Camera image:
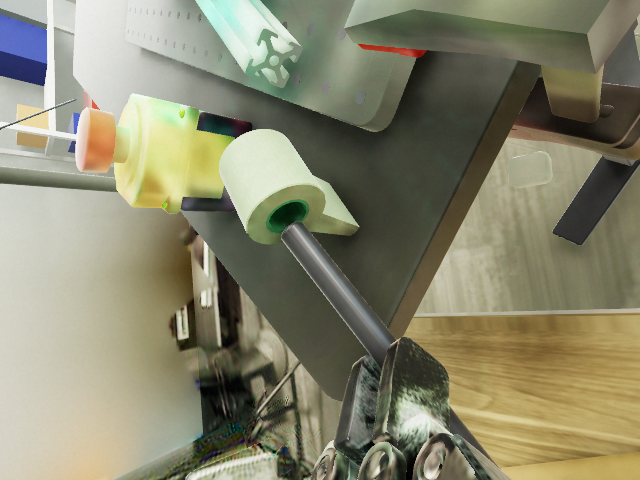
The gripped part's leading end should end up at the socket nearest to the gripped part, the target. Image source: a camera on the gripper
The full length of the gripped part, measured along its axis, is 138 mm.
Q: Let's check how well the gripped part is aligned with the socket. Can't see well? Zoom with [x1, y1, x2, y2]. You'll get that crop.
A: [250, 190, 370, 310]
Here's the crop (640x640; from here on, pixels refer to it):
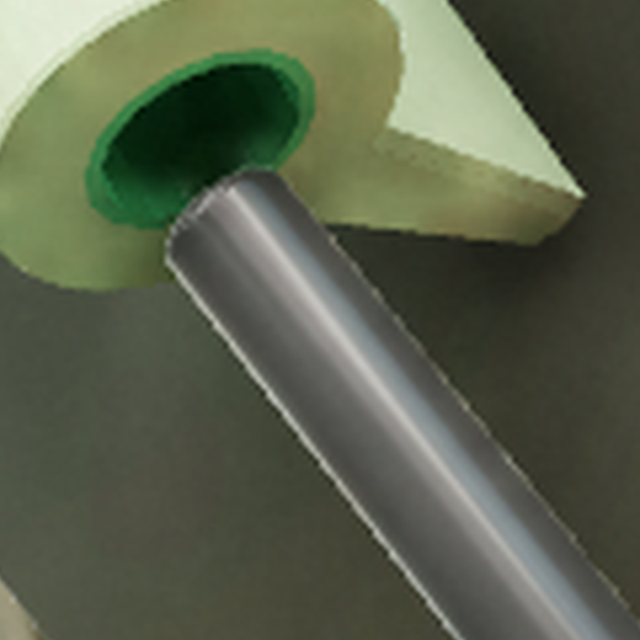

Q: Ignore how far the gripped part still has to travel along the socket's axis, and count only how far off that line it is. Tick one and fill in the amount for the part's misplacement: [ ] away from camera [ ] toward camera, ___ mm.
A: Away from camera, 4.2 mm

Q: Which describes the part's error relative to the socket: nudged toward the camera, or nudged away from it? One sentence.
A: It's nudged away from the camera.

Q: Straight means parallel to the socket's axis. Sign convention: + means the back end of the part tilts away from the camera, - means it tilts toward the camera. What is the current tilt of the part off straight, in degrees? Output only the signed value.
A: +13

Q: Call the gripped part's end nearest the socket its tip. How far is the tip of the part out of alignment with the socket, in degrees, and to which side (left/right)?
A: 8 degrees, left

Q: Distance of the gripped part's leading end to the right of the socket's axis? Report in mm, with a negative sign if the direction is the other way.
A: -1.6
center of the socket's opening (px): (203, 142)
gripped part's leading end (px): (214, 204)
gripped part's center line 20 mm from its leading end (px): (370, 403)
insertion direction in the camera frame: [-0.45, -0.75, 0.48]
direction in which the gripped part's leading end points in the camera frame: [-0.61, -0.75, 0.25]
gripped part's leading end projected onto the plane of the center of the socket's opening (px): (200, 179)
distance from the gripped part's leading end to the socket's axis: 4.5 mm
